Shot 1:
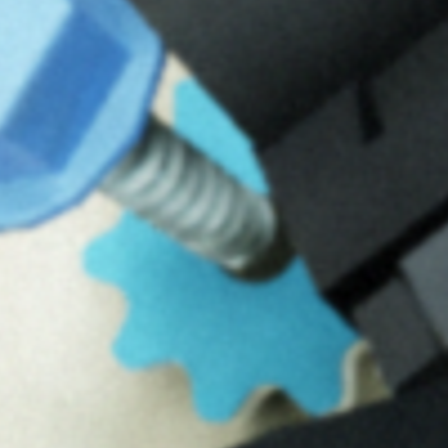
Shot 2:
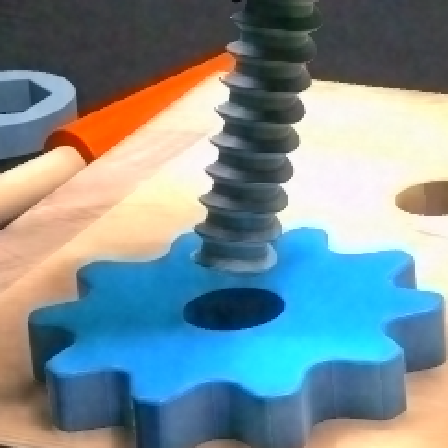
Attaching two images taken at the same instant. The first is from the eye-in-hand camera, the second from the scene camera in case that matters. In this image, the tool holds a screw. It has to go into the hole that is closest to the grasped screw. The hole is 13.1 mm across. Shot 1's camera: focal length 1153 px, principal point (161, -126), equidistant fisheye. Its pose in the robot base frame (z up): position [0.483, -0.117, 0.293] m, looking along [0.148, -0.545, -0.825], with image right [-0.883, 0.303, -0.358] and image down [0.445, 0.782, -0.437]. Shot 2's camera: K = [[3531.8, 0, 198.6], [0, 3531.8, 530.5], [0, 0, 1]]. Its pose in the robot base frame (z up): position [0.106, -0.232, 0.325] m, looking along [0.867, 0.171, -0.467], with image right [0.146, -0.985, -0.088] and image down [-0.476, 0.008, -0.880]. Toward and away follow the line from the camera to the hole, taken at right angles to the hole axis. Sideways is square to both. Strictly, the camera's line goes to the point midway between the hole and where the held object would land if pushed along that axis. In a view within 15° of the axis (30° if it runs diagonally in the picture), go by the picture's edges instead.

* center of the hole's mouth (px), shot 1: (255, 237)
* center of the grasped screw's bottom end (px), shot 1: (243, 230)
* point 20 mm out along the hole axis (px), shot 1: (210, 213)
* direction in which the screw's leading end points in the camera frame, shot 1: [0.52, 0.56, 0.65]
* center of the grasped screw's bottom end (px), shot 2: (230, 268)
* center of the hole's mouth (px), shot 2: (233, 308)
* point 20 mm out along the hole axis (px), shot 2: (220, 165)
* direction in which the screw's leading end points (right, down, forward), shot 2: [-0.17, 0.90, 0.39]
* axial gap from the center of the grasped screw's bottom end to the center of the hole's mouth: 6 mm
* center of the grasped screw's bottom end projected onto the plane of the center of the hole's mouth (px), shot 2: (234, 308)
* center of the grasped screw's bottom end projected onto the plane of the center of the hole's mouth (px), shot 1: (255, 237)
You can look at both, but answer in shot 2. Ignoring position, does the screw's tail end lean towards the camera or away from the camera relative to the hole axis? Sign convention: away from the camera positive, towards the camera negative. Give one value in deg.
4.3
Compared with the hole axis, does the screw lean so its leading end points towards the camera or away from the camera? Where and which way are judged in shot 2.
towards
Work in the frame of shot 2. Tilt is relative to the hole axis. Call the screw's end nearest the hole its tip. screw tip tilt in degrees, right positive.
-15.0
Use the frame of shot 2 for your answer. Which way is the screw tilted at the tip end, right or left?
Left
